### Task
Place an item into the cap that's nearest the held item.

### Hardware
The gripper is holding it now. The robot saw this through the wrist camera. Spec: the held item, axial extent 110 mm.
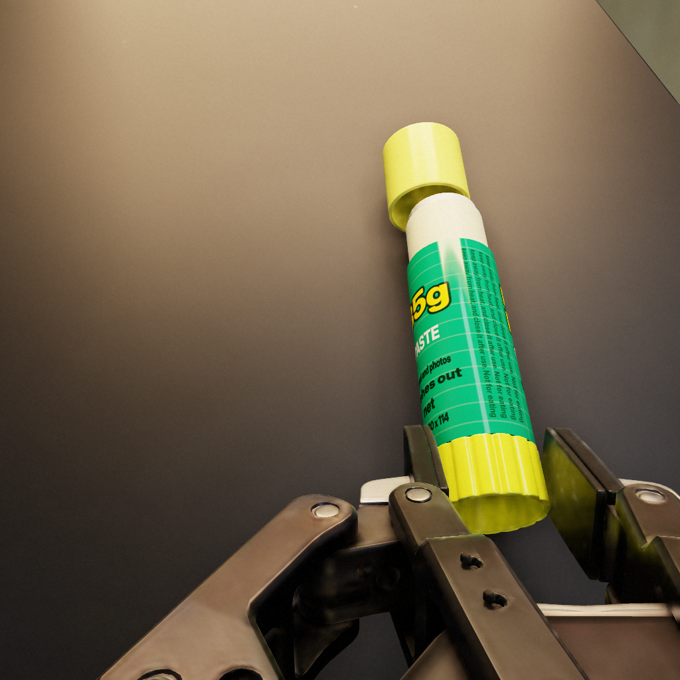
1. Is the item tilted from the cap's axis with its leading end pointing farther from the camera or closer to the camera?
Farther

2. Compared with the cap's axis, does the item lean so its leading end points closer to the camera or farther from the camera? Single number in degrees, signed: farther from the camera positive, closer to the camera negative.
+8.6

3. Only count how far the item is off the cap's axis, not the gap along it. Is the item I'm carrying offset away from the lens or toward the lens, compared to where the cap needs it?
It's offset toward the lens.

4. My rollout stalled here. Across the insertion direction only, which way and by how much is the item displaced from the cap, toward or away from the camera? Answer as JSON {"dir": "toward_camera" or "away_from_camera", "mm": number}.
{"dir": "toward_camera", "mm": 2}
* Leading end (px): (442, 218)
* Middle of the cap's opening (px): (429, 210)
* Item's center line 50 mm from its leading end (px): (460, 329)
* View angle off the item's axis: 44.4°
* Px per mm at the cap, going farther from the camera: 1.7
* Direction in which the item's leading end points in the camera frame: [-0.02, -0.81, 0.58]
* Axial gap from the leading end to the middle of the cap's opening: 6 mm
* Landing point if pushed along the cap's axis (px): (440, 205)
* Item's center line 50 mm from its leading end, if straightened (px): (461, 341)
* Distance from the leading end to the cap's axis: 4 mm
